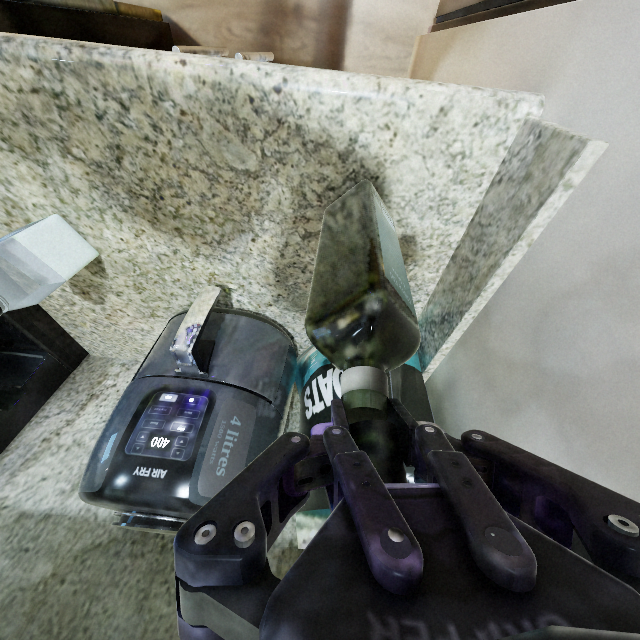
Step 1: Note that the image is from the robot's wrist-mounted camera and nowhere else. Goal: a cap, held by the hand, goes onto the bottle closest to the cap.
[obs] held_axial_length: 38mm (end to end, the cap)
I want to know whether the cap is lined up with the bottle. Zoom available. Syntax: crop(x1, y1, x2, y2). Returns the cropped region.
crop(320, 400, 420, 500)
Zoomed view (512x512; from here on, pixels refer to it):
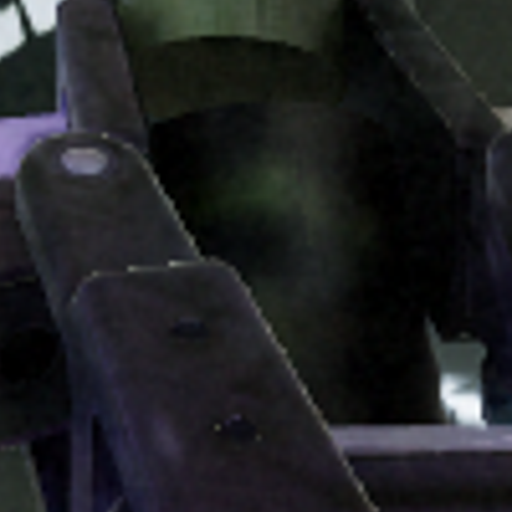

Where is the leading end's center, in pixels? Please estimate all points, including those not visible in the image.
(252, 156)

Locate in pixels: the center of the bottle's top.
(229, 85)

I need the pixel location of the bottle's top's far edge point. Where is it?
(232, 130)

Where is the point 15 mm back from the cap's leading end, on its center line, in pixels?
(273, 304)

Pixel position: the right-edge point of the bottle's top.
(348, 89)

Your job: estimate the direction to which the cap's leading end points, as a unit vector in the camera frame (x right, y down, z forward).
[-0.01, -0.72, 0.69]

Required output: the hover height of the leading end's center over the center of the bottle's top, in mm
10 mm

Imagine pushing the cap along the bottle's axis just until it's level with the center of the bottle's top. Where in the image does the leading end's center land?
(248, 72)

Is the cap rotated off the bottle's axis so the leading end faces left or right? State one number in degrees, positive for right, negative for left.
-6.0

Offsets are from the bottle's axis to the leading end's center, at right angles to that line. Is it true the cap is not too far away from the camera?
Yes

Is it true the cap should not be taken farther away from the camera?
No
